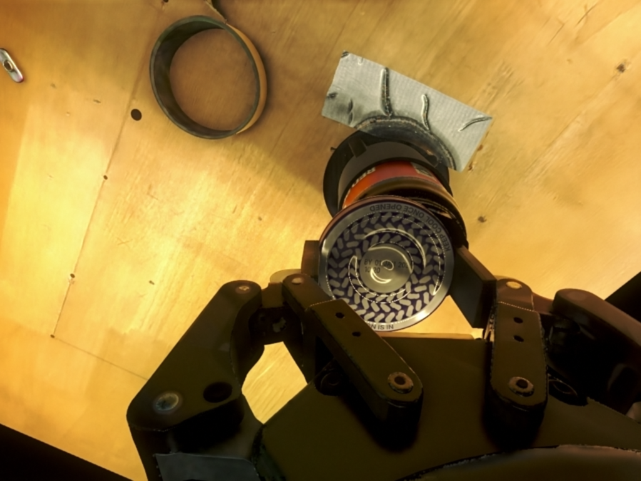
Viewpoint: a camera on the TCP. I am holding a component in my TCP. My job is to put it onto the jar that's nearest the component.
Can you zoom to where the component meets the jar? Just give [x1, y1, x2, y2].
[220, 110, 510, 400]
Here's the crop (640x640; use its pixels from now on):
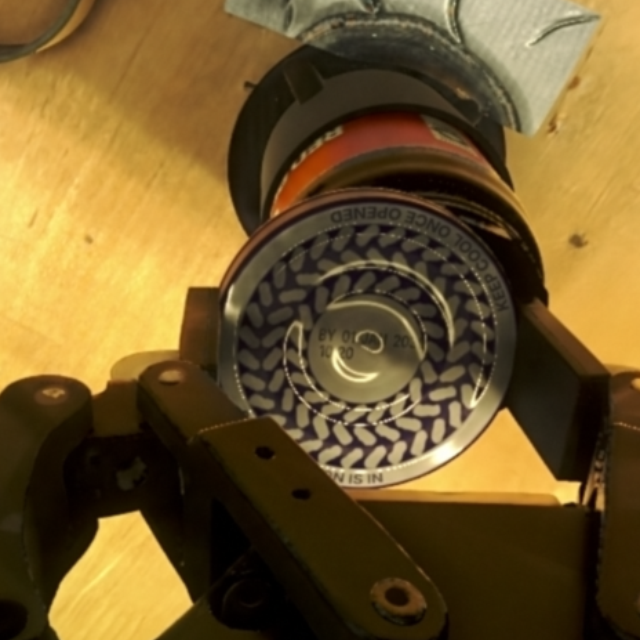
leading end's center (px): (358, 337)
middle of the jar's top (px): (416, 335)
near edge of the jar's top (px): (390, 217)
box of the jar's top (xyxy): [288, 215, 548, 439]
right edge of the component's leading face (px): (506, 298)
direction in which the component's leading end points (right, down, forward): [0.00, -0.25, 0.97]
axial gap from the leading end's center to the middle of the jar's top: 0.0073 m
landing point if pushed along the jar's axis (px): (355, 321)
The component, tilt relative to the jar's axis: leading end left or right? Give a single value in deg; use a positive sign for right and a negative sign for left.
-8
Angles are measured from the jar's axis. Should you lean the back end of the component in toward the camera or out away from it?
away
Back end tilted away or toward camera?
toward
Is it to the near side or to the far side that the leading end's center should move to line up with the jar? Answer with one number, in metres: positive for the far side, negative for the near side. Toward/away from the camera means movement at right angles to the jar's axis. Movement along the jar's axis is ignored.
0.0068
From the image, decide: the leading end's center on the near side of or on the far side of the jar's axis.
near side
